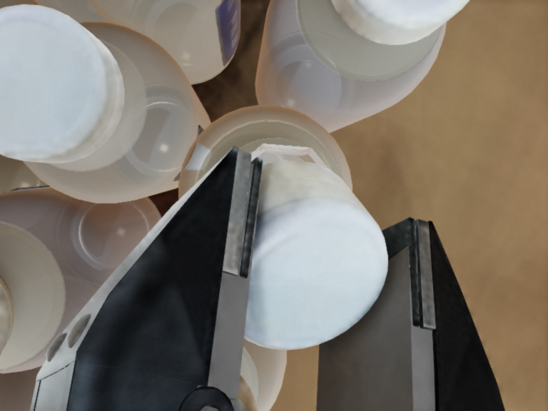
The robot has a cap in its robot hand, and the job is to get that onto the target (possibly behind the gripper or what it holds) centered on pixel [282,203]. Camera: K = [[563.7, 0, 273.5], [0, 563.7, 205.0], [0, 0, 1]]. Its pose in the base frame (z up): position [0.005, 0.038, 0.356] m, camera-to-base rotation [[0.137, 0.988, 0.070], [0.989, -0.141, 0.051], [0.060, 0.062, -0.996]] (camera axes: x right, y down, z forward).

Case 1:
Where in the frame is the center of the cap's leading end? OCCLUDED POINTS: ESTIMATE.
[280, 232]

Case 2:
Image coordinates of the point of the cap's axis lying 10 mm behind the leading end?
[295, 260]

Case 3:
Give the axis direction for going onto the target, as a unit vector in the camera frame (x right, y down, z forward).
[-0.06, -0.06, 1.00]

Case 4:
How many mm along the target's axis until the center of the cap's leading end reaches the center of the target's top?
Hard to tell when looking along the axis: roughly 0 to 11 mm. A look from the side would help.

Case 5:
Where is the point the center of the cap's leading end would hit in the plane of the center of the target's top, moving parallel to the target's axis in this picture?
[277, 228]

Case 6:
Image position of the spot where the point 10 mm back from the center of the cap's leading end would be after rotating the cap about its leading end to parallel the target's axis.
[284, 238]

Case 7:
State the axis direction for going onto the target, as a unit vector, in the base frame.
[0.00, 0.00, -1.00]

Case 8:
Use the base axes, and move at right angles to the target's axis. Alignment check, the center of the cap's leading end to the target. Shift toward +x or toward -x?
-x

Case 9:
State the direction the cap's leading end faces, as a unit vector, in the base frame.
[-0.45, -0.16, -0.88]

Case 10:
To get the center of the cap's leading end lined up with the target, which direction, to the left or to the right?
Right

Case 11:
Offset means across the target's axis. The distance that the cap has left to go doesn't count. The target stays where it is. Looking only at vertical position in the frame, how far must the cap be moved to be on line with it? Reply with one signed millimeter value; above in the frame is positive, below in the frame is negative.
+5.2 mm

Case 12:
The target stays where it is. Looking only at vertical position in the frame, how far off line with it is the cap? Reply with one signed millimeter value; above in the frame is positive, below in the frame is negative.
-5.2 mm

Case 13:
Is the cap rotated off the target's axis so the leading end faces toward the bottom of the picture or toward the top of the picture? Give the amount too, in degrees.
25° up

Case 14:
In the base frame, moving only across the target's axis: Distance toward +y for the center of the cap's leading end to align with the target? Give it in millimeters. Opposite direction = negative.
1.7

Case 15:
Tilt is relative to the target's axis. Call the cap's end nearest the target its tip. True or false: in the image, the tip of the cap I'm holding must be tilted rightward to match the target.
True

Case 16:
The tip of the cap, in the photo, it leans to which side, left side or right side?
left
